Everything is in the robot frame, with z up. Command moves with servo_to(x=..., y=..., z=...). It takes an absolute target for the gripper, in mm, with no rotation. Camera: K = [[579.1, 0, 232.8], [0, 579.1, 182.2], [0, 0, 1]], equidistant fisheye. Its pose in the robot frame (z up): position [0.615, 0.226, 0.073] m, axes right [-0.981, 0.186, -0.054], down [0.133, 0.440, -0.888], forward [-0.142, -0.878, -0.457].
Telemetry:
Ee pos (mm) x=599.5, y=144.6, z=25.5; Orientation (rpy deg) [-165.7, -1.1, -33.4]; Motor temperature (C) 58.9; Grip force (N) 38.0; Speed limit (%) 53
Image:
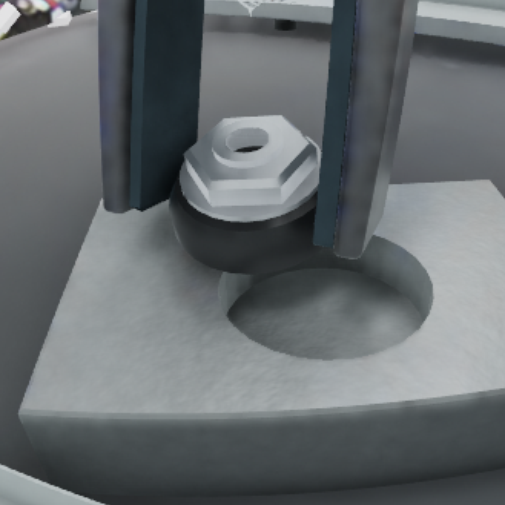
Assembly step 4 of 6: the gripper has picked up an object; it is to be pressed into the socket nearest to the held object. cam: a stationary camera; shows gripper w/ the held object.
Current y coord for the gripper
144.6
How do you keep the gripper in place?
servo_to(x=599.5, y=144.6, z=25.5)
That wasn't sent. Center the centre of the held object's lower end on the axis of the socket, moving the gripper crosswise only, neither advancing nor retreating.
servo_to(x=592.9, y=162.6, z=25.5)
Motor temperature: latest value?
58.9 C
